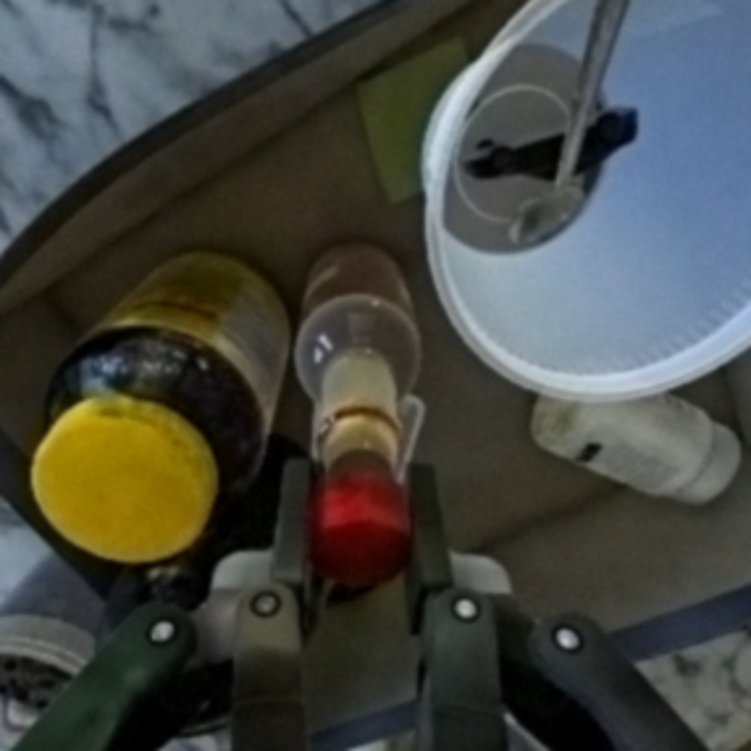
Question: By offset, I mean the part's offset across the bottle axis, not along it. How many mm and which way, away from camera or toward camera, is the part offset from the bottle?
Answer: 4.7 mm toward the camera.

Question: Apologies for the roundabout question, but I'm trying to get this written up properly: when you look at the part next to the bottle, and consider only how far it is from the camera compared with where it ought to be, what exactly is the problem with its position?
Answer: It's too close to the camera

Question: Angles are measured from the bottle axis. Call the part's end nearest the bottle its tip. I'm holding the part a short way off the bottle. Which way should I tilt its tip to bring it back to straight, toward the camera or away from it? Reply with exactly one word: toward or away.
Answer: away
